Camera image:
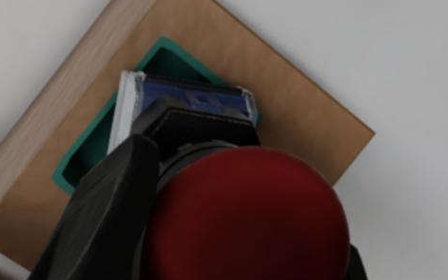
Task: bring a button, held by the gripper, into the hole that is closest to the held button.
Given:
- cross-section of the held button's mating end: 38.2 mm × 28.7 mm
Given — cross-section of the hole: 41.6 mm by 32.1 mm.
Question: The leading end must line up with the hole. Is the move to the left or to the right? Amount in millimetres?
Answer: 1.2 mm left

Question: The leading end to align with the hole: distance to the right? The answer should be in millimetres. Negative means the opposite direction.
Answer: -1.2

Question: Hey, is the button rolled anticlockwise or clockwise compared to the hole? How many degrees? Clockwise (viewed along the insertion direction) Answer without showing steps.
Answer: 28° anticlockwise

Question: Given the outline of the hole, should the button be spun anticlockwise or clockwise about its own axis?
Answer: clockwise

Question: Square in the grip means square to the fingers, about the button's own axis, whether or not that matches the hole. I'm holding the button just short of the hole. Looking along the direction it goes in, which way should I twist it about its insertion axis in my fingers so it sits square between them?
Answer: Clockwise

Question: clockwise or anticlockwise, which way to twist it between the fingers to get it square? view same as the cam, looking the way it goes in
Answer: clockwise

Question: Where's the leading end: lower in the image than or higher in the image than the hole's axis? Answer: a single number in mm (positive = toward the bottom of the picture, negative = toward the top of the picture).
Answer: -1.4
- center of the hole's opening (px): (158, 146)
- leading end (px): (165, 143)
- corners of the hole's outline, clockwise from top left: (161, 42), (257, 117), (156, 244), (56, 175)
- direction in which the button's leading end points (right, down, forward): [-0.22, -0.24, 0.95]
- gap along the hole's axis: 2.5 mm
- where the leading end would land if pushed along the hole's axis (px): (163, 140)
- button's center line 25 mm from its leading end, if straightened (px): (187, 174)
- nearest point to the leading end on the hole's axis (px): (160, 148)
